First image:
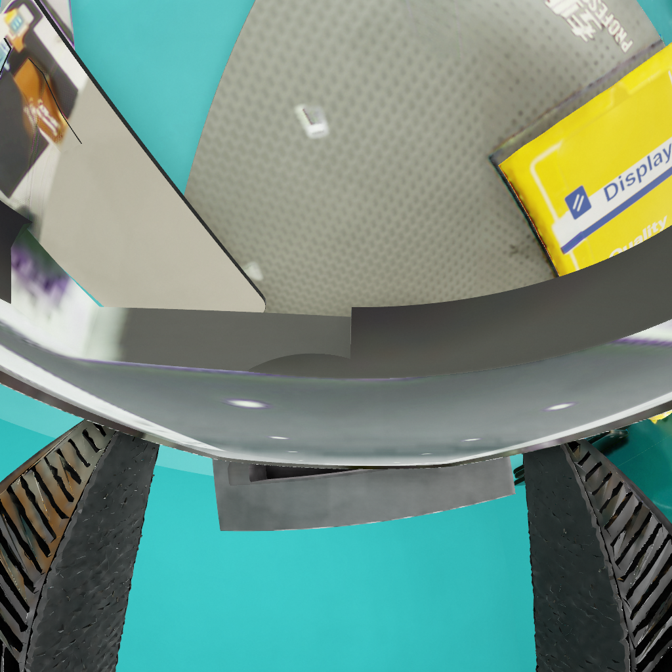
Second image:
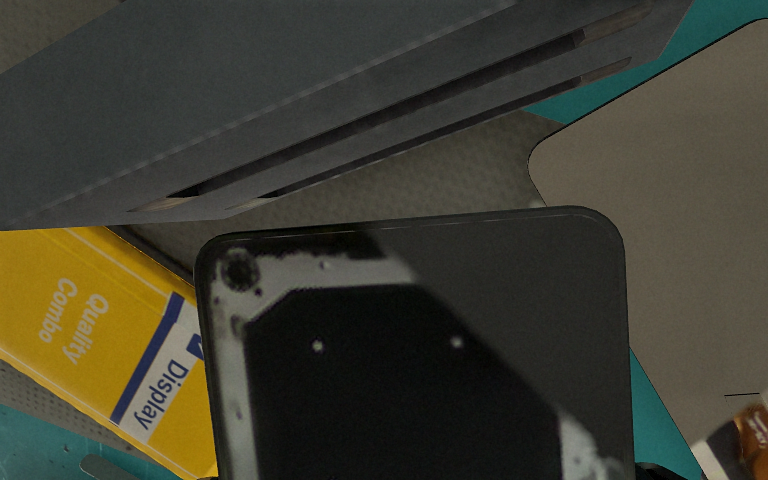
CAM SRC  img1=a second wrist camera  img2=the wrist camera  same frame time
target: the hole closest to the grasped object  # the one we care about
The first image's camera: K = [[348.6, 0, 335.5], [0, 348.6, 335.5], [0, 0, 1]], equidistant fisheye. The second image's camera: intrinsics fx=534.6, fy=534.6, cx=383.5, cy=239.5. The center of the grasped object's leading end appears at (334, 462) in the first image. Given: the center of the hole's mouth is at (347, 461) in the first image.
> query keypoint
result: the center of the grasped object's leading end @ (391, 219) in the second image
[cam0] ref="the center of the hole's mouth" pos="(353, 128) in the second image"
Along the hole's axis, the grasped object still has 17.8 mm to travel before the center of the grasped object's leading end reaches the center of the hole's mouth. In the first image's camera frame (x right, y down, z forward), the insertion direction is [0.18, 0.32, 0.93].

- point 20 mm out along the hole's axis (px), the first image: (338, 463)
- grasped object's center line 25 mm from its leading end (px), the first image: (339, 457)
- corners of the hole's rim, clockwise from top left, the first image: (247, 460), (452, 431), (456, 454), (249, 482)
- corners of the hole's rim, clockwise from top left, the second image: (163, 197), (586, 26), (585, 43), (193, 197)
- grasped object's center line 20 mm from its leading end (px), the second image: (400, 327)
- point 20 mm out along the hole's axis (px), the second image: (385, 234)
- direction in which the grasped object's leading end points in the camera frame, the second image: [-0.09, -0.99, -0.10]
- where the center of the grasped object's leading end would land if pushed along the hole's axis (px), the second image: (362, 125)
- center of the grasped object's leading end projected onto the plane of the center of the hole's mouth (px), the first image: (343, 460)
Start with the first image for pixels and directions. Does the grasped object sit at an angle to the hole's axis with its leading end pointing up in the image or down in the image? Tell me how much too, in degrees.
5° down
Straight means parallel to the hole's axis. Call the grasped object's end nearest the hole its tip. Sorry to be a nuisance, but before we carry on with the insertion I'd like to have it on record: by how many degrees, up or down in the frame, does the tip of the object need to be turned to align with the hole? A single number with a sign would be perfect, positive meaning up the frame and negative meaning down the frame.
+5°
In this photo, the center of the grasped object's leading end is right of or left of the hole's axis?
left
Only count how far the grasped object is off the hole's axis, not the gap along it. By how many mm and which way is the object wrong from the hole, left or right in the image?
1.7 mm left
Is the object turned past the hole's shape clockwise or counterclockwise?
clockwise
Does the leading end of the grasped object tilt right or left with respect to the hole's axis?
left
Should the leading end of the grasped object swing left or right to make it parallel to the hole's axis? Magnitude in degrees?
13° right
